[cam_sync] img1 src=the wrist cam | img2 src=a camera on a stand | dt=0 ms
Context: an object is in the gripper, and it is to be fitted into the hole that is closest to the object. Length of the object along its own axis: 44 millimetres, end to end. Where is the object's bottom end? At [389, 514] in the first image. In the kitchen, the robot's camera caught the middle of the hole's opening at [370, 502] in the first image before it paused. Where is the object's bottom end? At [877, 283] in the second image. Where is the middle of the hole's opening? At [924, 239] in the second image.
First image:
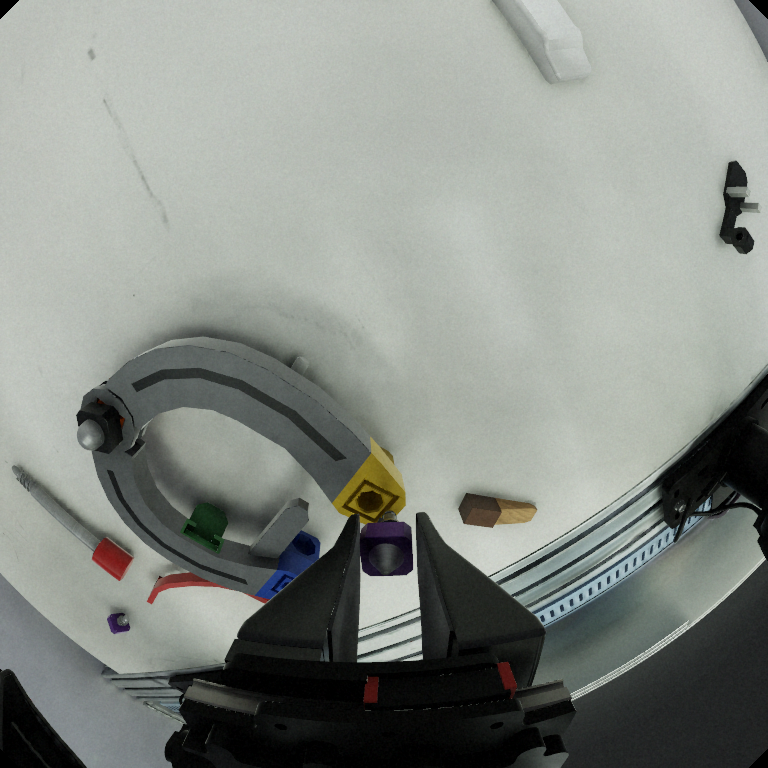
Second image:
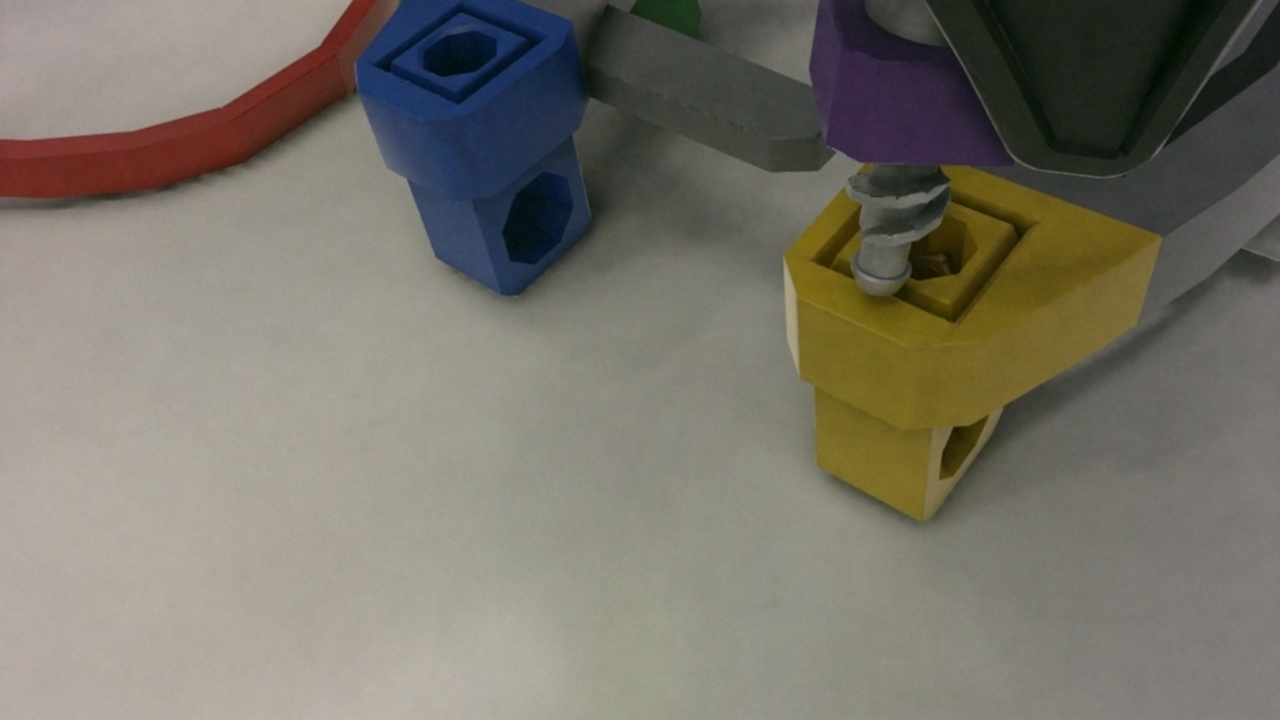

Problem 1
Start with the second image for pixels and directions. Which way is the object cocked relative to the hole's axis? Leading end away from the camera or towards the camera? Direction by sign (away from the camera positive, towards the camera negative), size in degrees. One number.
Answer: -8.1
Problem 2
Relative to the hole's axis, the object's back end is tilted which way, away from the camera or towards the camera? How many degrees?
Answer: 8.1° away
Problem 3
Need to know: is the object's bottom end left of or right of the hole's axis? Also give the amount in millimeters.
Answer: 5.3 mm left
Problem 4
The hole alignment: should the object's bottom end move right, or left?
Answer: Right
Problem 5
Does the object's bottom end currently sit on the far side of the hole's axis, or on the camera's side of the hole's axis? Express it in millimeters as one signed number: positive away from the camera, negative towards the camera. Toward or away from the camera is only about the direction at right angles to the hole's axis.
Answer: -9.9
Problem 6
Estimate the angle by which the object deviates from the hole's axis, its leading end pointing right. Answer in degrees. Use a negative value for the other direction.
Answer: -8.1
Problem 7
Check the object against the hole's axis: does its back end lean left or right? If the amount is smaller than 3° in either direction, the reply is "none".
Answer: Right
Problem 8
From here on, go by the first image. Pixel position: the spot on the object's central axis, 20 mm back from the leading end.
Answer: [387, 537]
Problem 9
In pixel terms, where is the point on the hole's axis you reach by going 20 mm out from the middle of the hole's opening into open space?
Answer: [371, 530]
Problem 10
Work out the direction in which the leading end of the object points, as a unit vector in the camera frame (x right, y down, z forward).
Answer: [0.05, -0.19, 0.98]
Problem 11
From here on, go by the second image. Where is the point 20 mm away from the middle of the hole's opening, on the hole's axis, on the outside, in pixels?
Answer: [934, 108]
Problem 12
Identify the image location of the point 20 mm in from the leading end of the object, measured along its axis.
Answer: [910, 137]
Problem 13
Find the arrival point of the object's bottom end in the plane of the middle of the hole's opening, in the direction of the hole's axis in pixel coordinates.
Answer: [876, 296]
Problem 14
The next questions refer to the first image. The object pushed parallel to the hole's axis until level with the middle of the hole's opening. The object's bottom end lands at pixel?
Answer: [389, 511]
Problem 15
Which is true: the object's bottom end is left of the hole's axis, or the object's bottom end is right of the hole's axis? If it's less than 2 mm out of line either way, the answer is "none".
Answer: Right
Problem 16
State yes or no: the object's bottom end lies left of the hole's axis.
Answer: No
